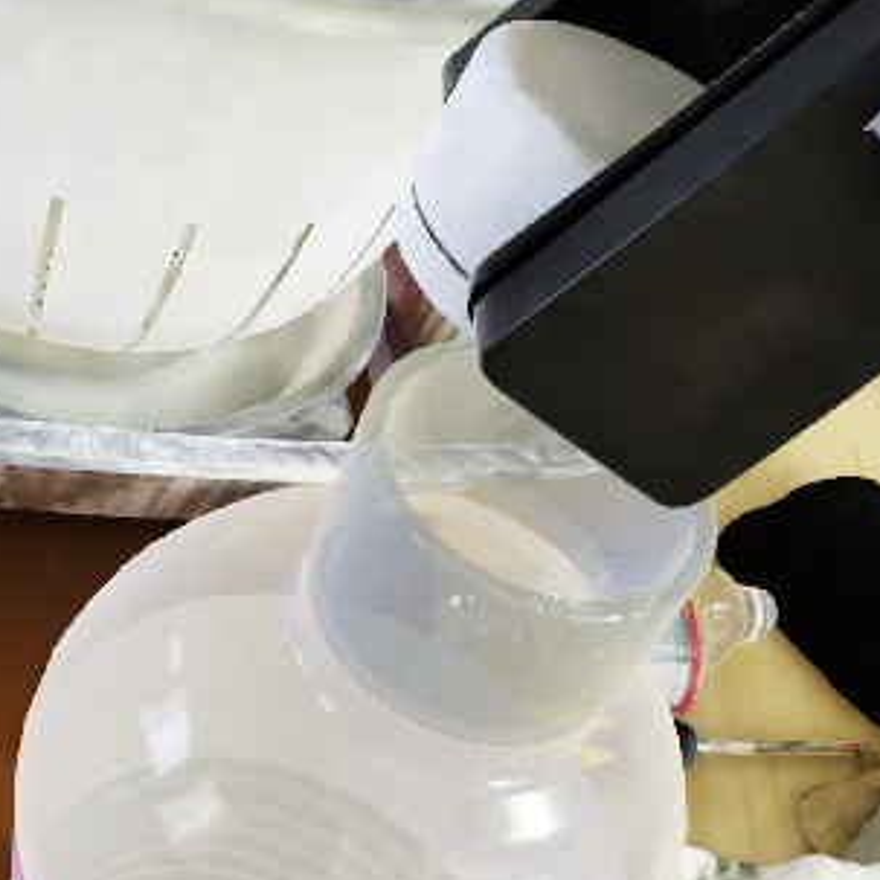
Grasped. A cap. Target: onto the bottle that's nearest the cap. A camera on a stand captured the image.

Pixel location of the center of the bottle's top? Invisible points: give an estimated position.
(548,465)
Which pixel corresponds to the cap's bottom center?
(554,281)
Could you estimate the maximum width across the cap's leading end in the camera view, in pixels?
355 px
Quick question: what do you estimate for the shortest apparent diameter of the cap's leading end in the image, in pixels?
175 px
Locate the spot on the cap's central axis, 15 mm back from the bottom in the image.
(652,119)
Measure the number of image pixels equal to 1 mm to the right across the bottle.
14.8
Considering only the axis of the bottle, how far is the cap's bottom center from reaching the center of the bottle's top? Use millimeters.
5.9 mm
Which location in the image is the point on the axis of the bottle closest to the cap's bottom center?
(581,405)
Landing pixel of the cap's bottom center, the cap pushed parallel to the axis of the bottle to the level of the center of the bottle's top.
(525,339)
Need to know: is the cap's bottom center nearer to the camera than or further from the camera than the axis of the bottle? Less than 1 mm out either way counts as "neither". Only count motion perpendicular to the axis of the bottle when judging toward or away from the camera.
Further
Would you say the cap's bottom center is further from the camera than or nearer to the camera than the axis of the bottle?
Further
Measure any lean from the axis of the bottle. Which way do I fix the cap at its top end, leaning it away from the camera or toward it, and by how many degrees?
Toward the camera, 3°
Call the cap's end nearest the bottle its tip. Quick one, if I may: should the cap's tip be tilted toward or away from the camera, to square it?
Away
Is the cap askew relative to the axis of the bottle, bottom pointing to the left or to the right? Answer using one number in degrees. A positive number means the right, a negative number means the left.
-4
